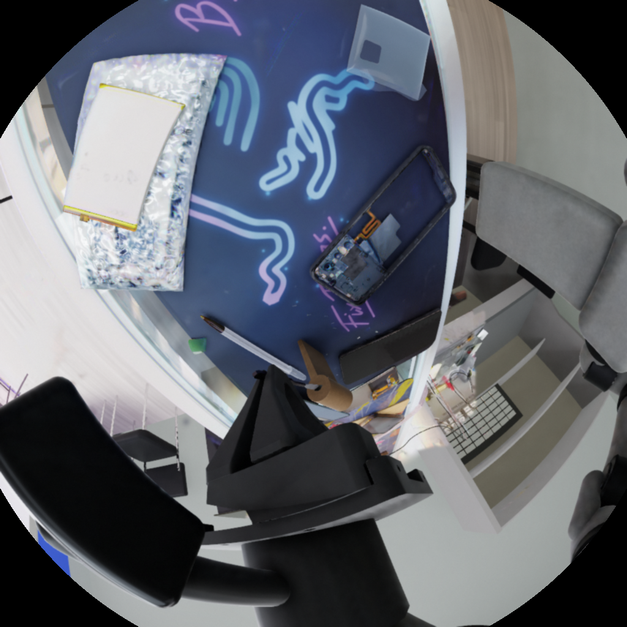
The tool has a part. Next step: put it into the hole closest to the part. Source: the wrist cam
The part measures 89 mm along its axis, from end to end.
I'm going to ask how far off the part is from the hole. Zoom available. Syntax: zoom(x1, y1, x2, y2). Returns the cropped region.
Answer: zoom(260, 340, 360, 440)
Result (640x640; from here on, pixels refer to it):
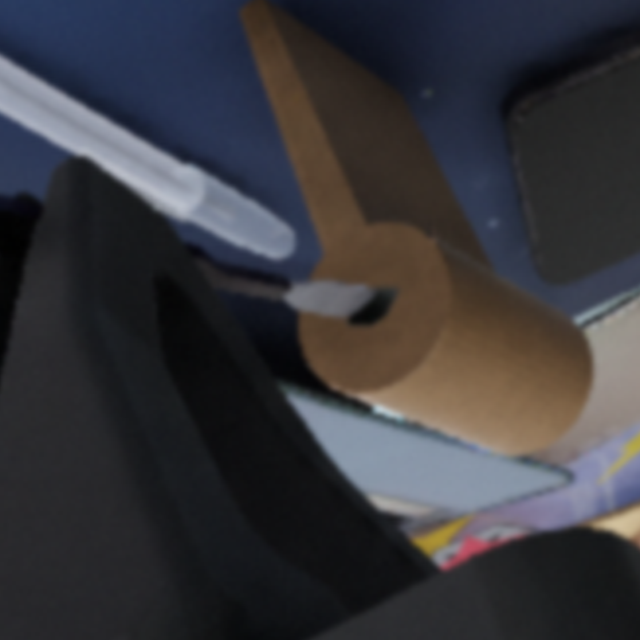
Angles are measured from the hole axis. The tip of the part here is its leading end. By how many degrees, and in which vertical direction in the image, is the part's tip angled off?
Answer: 6° up
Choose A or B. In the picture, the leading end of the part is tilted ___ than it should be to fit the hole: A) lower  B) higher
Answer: B
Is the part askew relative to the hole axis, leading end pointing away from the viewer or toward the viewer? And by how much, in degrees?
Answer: away, 15 degrees
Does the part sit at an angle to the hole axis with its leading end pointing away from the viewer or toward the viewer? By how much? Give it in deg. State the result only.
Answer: away, 15 degrees
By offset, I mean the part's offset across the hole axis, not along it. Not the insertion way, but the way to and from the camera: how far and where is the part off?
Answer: 5.7 mm too close to the camera
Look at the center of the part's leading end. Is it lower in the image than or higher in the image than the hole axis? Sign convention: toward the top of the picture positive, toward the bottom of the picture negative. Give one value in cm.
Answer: -0.03
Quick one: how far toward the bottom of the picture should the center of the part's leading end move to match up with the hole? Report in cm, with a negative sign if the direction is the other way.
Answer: -0.03
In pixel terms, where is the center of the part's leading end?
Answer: (363, 304)
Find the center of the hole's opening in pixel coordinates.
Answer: (372, 306)
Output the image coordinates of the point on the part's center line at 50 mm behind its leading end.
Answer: (182, 266)
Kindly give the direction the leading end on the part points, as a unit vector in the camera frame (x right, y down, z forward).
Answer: [0.40, 0.35, 0.85]
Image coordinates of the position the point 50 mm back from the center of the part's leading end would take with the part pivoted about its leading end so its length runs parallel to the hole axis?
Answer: (122, 180)
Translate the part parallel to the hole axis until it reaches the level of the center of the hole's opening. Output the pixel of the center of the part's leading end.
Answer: (400, 322)
